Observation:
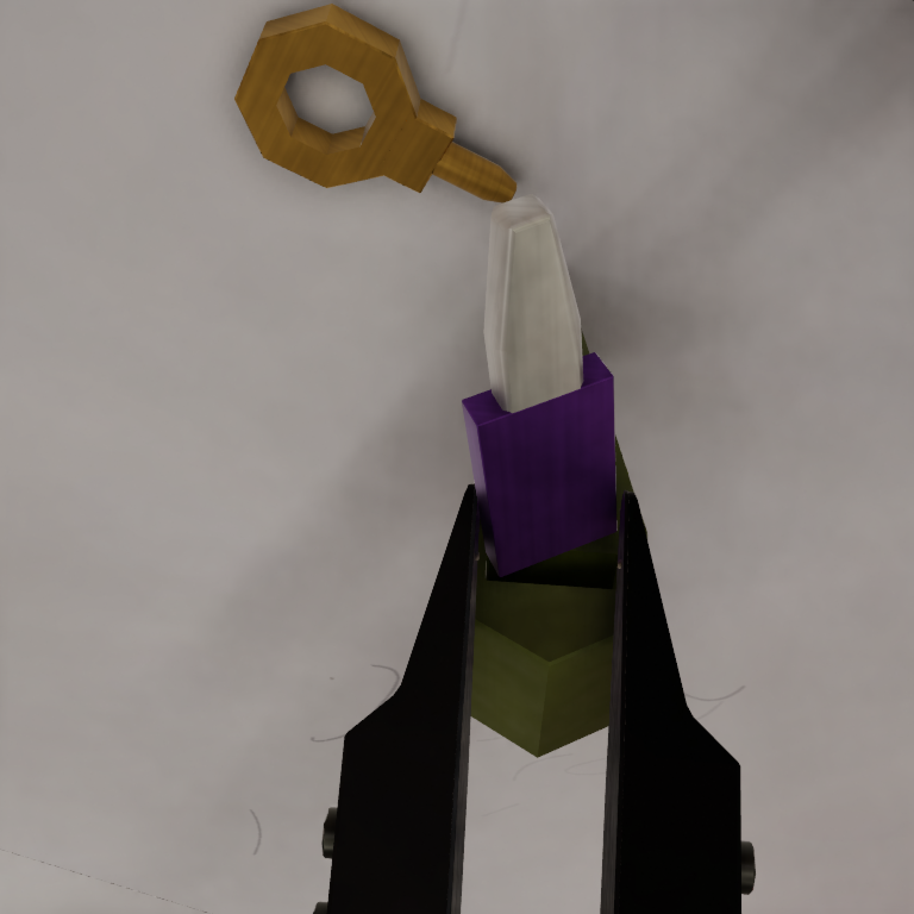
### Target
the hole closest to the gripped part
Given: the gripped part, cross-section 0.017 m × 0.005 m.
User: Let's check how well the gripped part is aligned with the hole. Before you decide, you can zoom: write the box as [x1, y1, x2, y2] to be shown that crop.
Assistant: [240, 80, 770, 610]
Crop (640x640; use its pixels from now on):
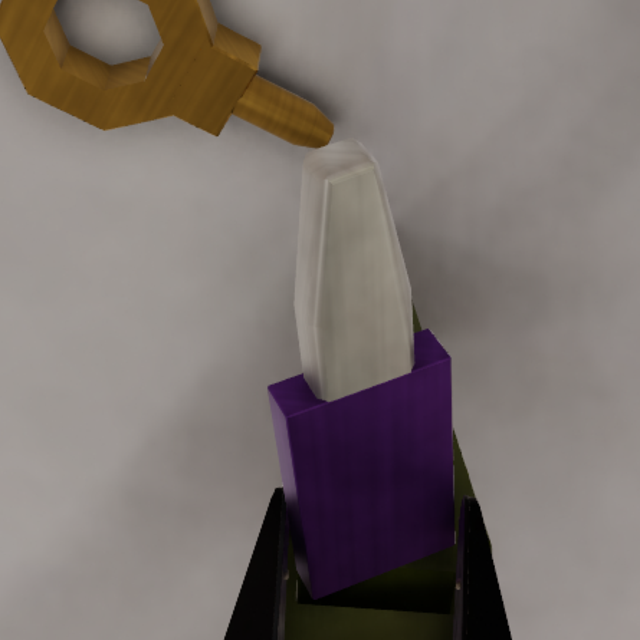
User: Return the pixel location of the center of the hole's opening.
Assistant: [376, 587]
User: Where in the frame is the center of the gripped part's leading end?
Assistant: [376, 557]
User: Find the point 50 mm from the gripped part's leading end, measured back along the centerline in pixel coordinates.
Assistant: [341, 174]
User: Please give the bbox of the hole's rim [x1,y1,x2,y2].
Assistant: [295, 561, 457, 615]
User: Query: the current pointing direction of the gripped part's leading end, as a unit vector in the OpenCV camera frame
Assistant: [0.12, 0.69, 0.72]
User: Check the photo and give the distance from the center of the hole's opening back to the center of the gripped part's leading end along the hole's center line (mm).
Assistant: 5.6 mm
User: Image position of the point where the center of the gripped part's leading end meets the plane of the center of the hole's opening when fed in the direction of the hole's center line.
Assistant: [372, 588]
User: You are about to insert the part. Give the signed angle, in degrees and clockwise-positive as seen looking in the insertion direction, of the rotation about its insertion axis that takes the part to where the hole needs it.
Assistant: +26°
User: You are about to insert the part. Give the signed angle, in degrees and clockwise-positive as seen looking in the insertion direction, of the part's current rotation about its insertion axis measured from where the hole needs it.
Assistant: -26°
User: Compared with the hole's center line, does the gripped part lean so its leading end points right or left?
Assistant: Right
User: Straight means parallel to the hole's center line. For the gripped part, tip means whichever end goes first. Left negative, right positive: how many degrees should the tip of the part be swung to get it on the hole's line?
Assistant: -7°
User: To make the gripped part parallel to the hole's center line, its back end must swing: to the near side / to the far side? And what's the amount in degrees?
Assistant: Near side, 1°
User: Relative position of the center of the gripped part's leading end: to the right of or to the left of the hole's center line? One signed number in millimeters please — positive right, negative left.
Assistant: -0.4
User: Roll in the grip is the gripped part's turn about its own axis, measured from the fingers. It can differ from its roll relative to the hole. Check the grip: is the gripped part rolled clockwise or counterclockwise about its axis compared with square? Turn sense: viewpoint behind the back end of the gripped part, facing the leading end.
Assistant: Counterclockwise
